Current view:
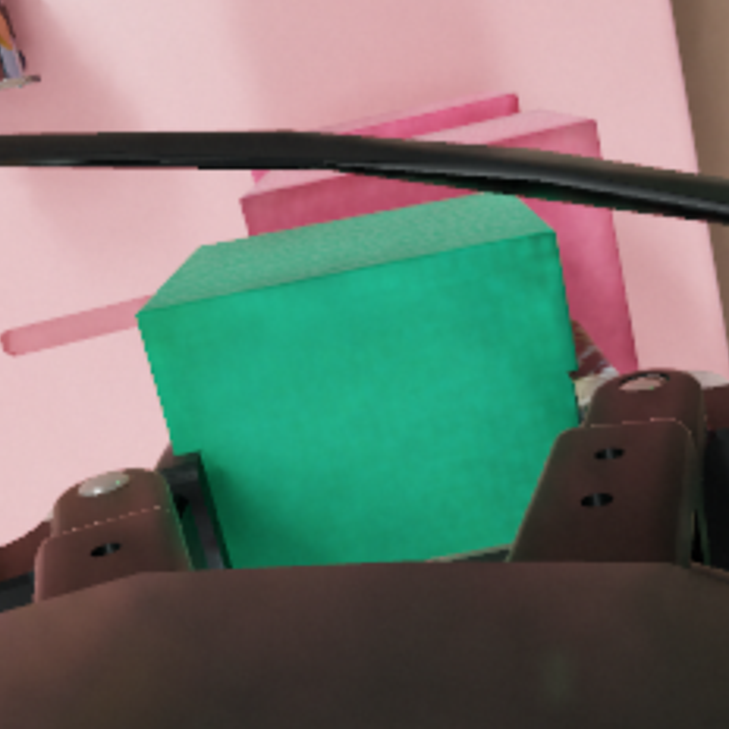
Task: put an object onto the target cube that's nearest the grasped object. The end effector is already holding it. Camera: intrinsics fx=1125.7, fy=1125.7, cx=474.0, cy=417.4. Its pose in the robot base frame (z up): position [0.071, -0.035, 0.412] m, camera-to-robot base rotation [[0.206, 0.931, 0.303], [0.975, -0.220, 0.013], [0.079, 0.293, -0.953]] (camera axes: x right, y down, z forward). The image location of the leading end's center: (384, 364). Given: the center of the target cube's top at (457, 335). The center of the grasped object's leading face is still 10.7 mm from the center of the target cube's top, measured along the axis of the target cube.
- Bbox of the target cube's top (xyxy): [236, 117, 656, 534]
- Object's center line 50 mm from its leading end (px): (390, 468)
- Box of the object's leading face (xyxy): [196, 186, 556, 529]
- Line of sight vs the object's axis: 14°
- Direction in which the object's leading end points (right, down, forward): [-0.09, -0.29, 0.95]
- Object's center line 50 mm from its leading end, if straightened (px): (385, 468)
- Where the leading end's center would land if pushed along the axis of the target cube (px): (384, 348)
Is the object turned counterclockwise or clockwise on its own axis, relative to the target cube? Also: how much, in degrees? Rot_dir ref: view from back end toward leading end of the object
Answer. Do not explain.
Clockwise, 2°
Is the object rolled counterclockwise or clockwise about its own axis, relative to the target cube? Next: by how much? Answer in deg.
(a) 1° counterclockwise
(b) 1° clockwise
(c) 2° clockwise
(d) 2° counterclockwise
c
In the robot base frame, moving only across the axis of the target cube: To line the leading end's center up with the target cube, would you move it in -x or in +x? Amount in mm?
+x, 0.4 mm
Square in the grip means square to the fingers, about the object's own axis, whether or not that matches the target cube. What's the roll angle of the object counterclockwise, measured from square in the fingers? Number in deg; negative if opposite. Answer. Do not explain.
-1
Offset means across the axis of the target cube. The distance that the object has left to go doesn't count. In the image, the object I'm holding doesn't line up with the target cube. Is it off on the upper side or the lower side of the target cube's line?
lower
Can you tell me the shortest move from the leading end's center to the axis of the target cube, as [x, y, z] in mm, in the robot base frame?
[0.4, 12.6, 0.0]
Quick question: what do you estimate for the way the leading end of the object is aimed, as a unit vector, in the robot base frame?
[0.00, -0.01, -1.00]
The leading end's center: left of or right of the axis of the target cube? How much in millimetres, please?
Left, 12.4 mm
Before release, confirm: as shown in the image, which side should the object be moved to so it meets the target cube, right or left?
Right
